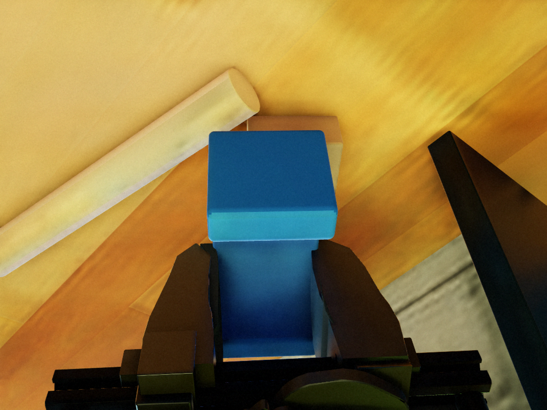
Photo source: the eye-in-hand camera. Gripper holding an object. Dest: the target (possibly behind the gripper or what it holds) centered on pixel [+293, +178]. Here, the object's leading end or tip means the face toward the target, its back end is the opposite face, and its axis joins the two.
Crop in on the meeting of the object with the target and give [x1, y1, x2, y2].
[20, 10, 360, 350]
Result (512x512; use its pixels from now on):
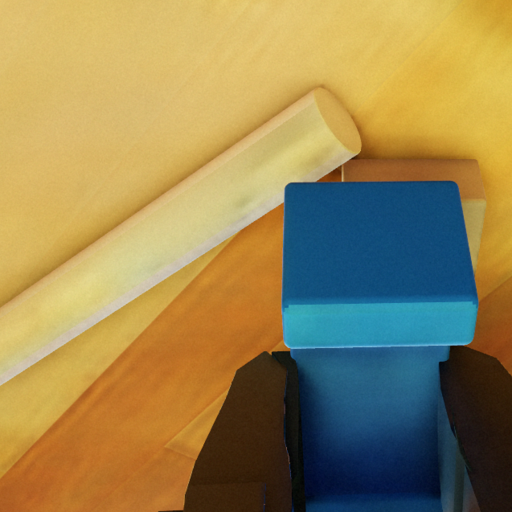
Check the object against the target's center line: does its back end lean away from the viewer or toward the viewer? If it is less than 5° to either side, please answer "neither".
neither
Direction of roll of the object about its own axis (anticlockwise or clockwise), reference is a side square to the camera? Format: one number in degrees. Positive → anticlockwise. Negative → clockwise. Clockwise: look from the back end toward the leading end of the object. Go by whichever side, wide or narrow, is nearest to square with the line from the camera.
-3.7
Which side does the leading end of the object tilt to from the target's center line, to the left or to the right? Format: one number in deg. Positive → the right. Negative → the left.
+0.4
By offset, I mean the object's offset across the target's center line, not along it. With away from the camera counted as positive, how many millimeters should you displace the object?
11 mm
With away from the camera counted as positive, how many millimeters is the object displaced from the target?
-11 mm
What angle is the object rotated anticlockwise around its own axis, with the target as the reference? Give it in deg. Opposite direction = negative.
-0.2
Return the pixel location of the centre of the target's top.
(411, 254)
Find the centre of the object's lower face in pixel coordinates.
(367, 303)
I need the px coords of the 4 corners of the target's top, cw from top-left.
(342, 200), (487, 198), (473, 301), (343, 305)
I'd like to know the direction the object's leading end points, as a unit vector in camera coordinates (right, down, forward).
[-0.06, -0.71, 0.70]
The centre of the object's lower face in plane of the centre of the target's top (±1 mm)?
No
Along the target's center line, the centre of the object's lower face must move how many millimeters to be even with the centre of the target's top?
24 mm
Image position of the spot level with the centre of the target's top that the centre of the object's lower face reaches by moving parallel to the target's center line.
(361, 220)
